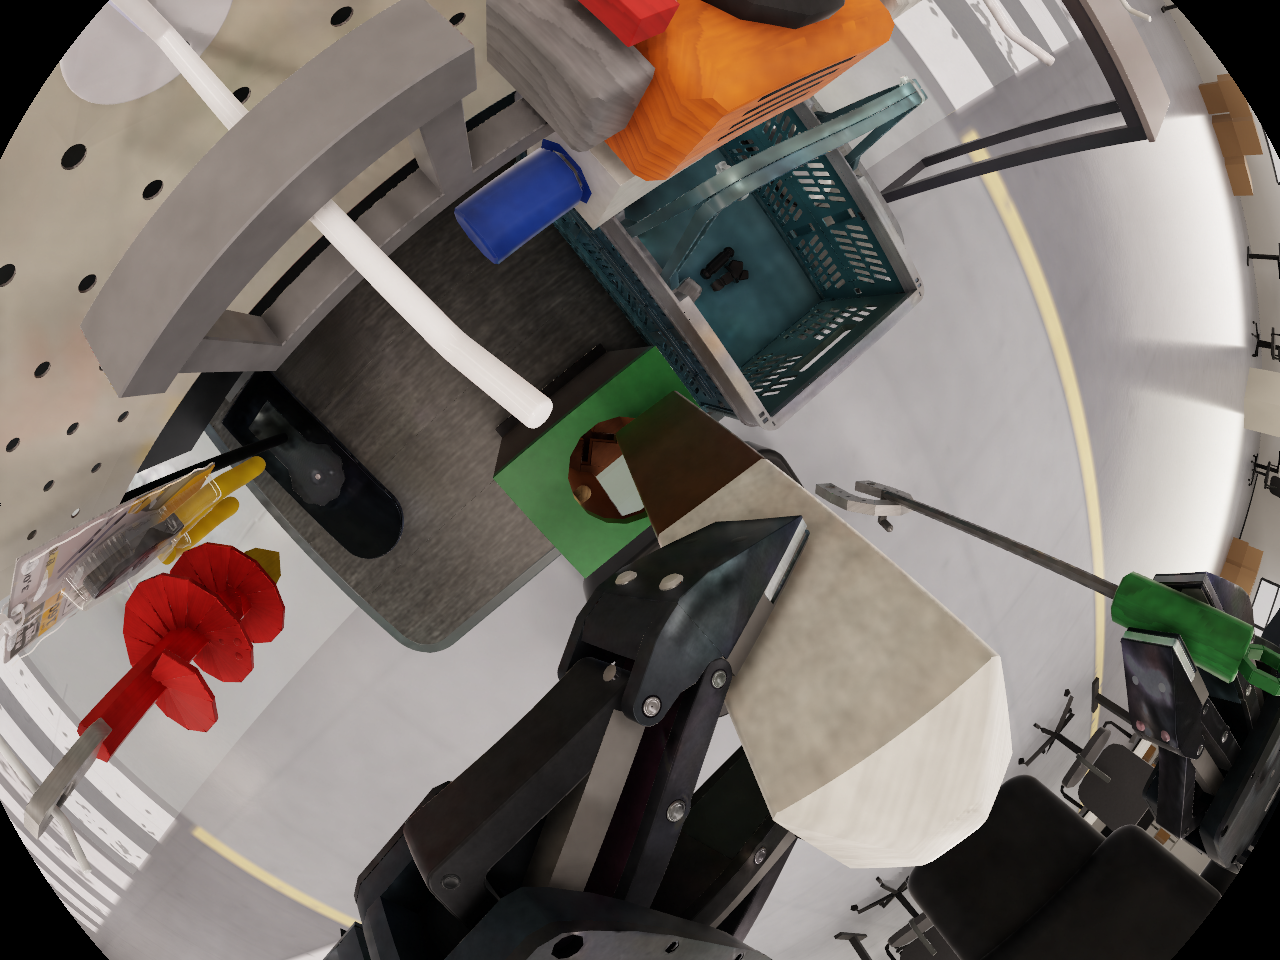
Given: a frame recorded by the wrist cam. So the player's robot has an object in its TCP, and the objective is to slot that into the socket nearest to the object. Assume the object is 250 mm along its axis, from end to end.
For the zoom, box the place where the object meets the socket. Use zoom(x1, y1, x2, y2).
zoom(490, 290, 810, 610)
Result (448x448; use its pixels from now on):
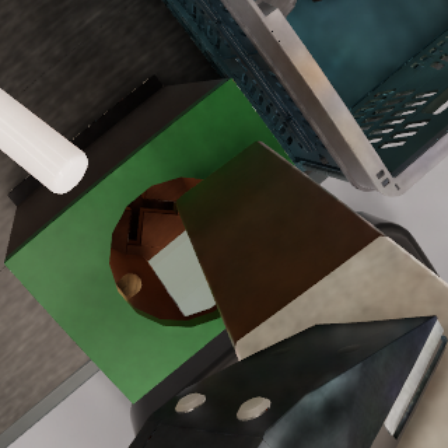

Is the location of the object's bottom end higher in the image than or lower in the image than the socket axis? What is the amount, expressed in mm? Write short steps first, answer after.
Leading end at (243, 207), socket at (186, 254)
Gap along the axis ≈ 12.0 mm
Pushed straight in, it lands at (235, 203)
Its miss has a component of 49.0 px toward the top of the picture
Scale that way ≈ 2.27 px/mm
Offset = 49.0 / 2.27 = 21.6 mm
Answer: 21.6 mm higher

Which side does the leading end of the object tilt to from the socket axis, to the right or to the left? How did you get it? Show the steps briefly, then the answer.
Leading end at (243, 207)
50 mm back along its center line: (271, 243)
If it were straight, that would be at (284, 228)
The difference has a component of 12.3 px to the left
At about 2.7 px/mm, that's 12.3 / 2.7 = 4.6 mm
Its tail end leans asin(4.6 / 50) = 5° that way, so its leading end points to the right
Answer: Right

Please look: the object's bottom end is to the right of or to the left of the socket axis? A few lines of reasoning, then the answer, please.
Leading end at (243, 207), socket at (186, 254)
Gap along the axis ≈ 12.0 mm
Pushed straight in, it lands at (235, 203)
Its miss has a component of 49.7 px to the right
Scale that way ≈ 2.24 px/mm
Offset = 49.7 / 2.24 = 22.2 mm
Answer: Right
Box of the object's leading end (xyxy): [179, 142, 304, 269]
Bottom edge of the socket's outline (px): (186, 328)
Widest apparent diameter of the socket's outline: 155 px
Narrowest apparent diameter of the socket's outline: 145 px
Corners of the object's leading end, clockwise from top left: (179, 196), (251, 142), (304, 218), (236, 269)
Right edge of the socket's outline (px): (260, 250)
